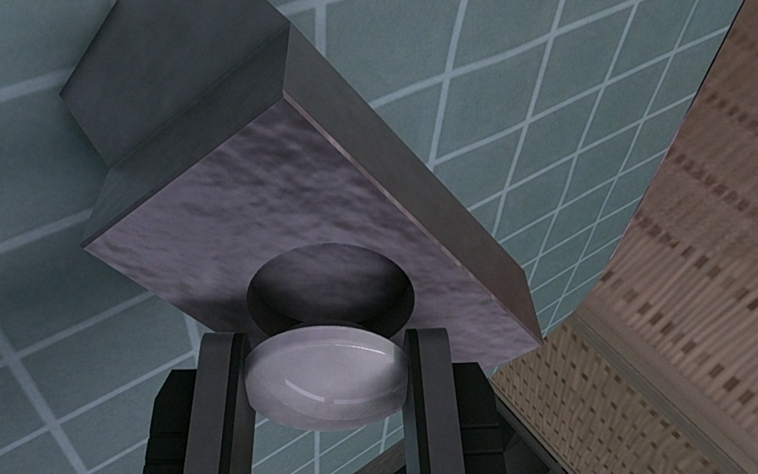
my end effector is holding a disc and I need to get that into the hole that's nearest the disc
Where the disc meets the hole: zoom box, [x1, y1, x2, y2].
[200, 180, 470, 450]
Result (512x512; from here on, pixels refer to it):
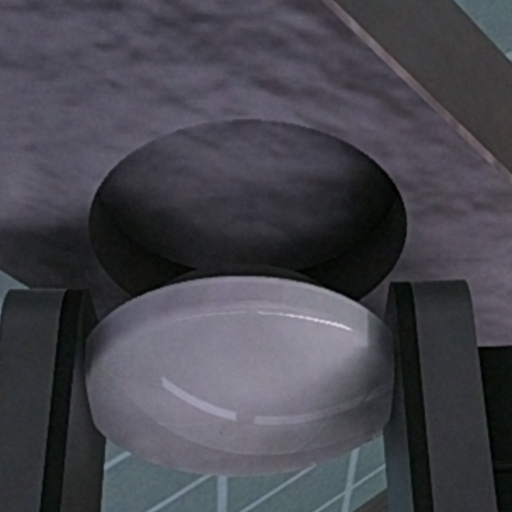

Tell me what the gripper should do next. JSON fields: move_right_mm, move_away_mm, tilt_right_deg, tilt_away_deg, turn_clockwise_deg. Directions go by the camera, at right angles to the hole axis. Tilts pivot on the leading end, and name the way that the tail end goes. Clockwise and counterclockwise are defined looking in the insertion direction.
{"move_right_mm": 0.5, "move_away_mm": -5.8, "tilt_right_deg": 0, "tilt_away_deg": -3, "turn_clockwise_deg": 0}

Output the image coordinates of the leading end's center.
(242, 324)

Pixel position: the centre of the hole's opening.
(249, 233)

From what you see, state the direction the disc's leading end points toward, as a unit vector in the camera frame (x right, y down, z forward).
[-0.04, -0.72, 0.69]

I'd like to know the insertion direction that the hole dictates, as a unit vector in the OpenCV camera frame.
[-0.04, -0.69, 0.73]

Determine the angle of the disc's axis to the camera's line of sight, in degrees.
56°

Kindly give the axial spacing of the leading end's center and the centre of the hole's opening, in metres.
0.006 m

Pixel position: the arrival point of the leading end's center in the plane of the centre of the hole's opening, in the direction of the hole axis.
(243, 272)

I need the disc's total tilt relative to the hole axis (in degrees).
3°
